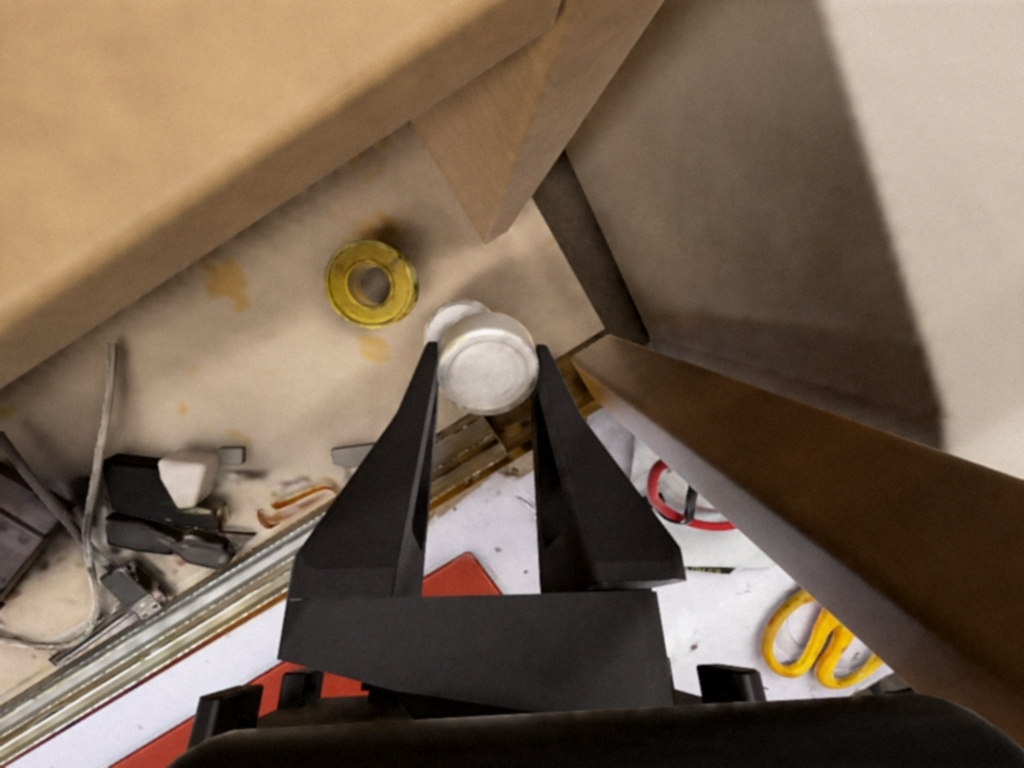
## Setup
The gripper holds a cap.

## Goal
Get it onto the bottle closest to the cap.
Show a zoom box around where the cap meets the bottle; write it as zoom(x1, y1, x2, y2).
zoom(410, 250, 610, 450)
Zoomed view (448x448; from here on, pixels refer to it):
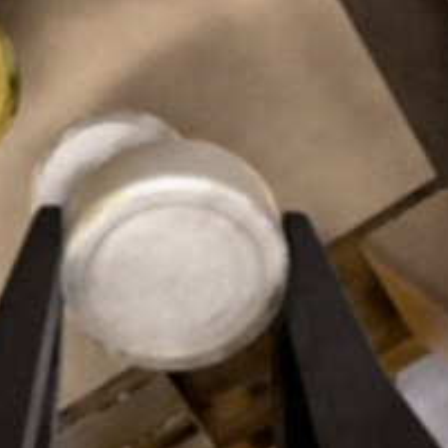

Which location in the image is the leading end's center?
[172, 236]

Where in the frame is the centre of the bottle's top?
[116, 205]

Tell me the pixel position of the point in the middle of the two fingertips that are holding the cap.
[172, 228]

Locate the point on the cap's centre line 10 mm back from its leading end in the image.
[174, 275]

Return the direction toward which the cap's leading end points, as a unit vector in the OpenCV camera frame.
[-0.07, -0.58, 0.81]

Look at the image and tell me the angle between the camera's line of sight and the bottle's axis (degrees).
7°

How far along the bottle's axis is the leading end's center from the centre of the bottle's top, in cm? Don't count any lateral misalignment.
Hard to tell when looking along the axis: probably 0.00 to 1.70 cm. A look from the side would help.

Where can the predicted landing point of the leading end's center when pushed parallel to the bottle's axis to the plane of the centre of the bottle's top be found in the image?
[170, 228]

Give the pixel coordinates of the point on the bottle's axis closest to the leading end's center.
[115, 211]

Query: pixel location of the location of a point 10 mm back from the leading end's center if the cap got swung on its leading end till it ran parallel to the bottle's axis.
[174, 247]

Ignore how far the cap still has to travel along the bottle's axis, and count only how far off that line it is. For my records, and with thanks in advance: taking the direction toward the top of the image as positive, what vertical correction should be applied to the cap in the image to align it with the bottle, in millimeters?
+3.7 mm

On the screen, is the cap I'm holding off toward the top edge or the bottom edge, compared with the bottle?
bottom

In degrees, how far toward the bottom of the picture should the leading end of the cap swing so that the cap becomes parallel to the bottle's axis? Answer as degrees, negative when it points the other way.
23

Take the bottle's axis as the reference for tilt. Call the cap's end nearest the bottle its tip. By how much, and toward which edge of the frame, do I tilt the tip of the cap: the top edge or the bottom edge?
23° toward the bottom edge
